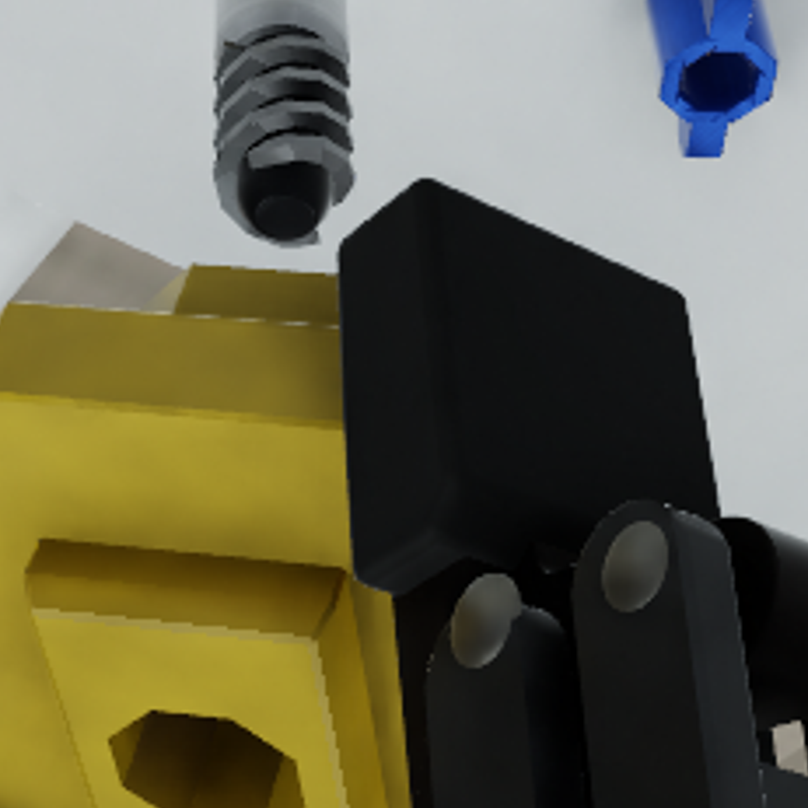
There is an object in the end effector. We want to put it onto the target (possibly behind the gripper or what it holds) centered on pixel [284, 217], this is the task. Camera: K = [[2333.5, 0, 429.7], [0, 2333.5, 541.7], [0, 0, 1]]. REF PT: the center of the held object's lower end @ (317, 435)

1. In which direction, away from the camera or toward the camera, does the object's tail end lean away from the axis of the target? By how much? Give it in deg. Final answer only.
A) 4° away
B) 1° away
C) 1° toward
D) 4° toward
D

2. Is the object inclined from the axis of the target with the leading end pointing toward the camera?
no

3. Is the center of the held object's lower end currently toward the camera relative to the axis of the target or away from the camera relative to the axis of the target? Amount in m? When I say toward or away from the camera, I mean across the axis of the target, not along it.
toward, 0.0060 m

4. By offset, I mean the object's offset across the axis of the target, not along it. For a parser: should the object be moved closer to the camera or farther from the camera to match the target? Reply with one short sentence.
It should be moved farther from the camera.

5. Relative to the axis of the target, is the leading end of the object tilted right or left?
right
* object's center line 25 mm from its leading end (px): (214, 752)
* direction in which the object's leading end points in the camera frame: [0.20, -0.74, 0.64]
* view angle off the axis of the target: 45°
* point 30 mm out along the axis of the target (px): (291, 554)
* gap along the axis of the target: 0.0252 m
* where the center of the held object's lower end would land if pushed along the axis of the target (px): (309, 155)
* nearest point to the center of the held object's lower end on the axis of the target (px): (290, 495)
